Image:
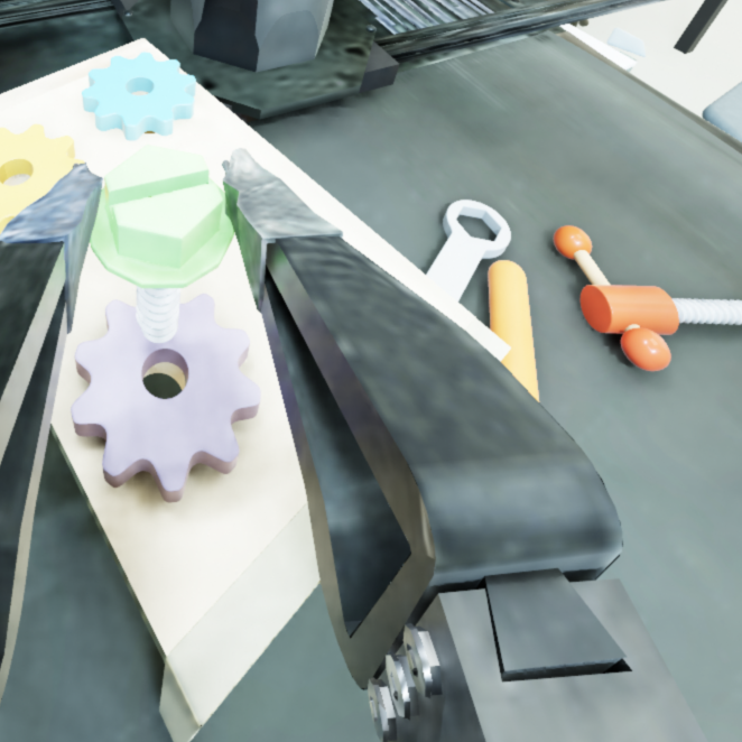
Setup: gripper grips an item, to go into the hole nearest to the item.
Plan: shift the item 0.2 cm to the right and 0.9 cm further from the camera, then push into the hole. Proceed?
No. That move goes the wrong way. Move the item 0.2 cm to the right and 0.9 cm nearer to the camera. Then push it straight in.

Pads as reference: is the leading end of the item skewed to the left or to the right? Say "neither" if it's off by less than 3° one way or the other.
neither

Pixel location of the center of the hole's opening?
x=165, y=372

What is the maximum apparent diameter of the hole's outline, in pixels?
51

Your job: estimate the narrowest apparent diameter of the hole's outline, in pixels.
46

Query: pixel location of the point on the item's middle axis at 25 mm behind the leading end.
x=161, y=274

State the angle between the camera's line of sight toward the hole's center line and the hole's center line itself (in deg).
23.9

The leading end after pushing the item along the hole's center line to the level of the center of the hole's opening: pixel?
x=158, y=340

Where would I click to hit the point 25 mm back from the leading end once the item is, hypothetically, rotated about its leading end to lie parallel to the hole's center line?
x=159, y=274

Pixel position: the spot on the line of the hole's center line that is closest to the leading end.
x=165, y=356
